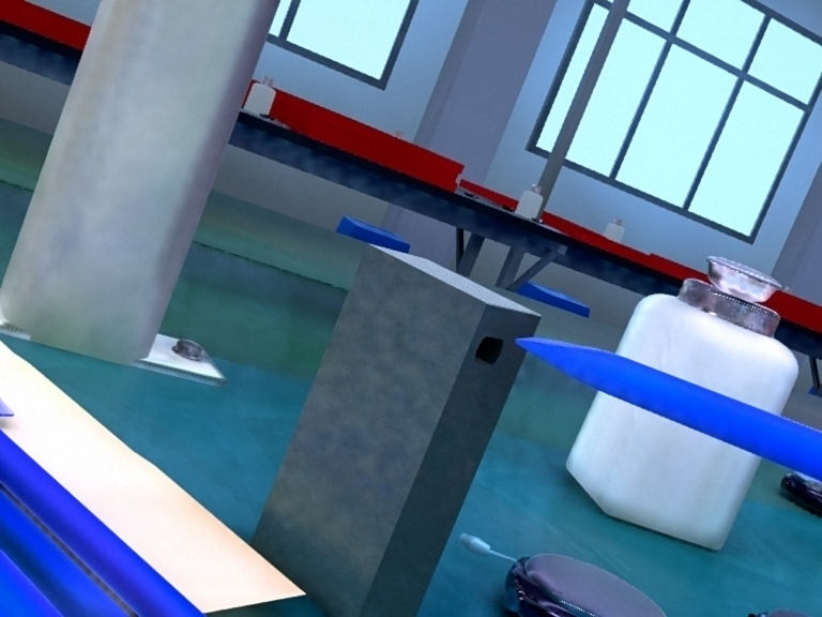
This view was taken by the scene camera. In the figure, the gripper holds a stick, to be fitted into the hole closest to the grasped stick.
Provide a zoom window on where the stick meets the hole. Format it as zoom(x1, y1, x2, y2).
zoom(460, 260, 640, 440)
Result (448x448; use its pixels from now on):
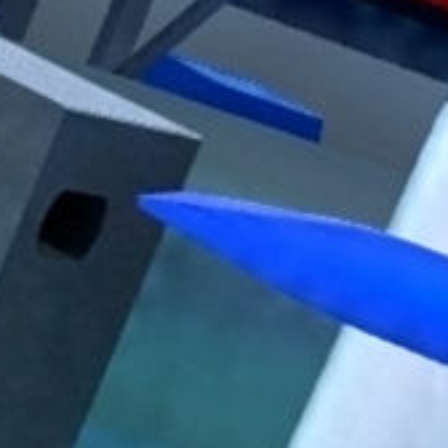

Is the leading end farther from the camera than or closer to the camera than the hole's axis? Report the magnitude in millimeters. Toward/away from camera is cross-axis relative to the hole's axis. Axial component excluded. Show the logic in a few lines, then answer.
Leading end at (159, 197), hole at (71, 226)
Gap along the axis ≈ 8.4 mm
Pushed straight in, it lands at (86, 159)
Its miss has a component of 17.8 px closer to the camera
Scale that way ≈ 6.21 px/mm
Offset = 17.8 / 6.21 = 2.9 mm
=> 2.9 mm closer

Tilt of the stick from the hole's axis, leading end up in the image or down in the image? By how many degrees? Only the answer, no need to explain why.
5° down

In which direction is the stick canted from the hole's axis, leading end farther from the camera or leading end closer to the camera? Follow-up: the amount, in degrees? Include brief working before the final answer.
Leading end at (159, 197)
20 mm back along its center line: (359, 276)
If it were straight, that would be at (346, 293)
The difference has a component of 4.6 px farther from the camera
At about 5.71 px/mm, that's 4.6 / 5.71 = 0.8 mm
Its back end leans asin(0.8 / 20) = 2° that way, so its leading end points closer to the camera
=> 2° closer

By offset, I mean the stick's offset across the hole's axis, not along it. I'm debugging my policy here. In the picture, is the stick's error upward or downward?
Upward

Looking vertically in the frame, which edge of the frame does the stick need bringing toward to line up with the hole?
The bottom edge
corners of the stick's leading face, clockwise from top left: (135, 192), (186, 188), (183, 201), (131, 206)
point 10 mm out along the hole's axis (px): (157, 272)
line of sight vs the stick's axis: 61°
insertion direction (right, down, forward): [-0.70, -0.37, 0.61]
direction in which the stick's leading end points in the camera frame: [-0.76, -0.31, 0.57]
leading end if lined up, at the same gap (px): (143, 264)
